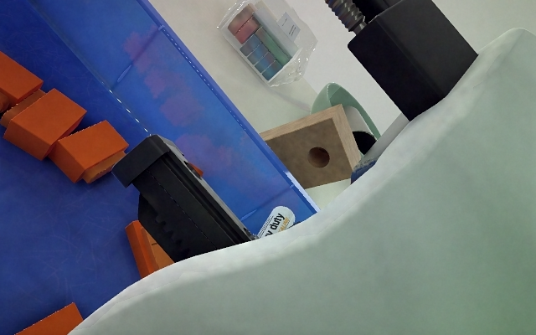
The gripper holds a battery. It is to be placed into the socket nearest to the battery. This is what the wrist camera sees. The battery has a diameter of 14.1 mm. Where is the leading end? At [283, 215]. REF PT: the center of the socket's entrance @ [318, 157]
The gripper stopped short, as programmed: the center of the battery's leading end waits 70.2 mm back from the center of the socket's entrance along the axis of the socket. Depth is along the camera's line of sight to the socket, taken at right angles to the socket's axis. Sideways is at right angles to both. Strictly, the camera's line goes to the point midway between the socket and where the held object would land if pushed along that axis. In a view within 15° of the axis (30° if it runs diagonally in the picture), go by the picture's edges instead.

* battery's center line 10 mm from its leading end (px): [277, 226]
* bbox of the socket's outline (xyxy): [307, 146, 329, 167]
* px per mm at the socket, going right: 1.3
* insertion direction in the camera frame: [0.36, -0.41, 0.84]
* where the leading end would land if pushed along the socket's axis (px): [313, 165]
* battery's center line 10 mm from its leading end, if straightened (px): [278, 225]

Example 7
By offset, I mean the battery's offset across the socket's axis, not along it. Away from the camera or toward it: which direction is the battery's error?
Away from the camera.

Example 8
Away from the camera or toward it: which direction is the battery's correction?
Toward the camera.

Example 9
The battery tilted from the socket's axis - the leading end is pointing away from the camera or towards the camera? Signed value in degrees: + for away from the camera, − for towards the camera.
-3
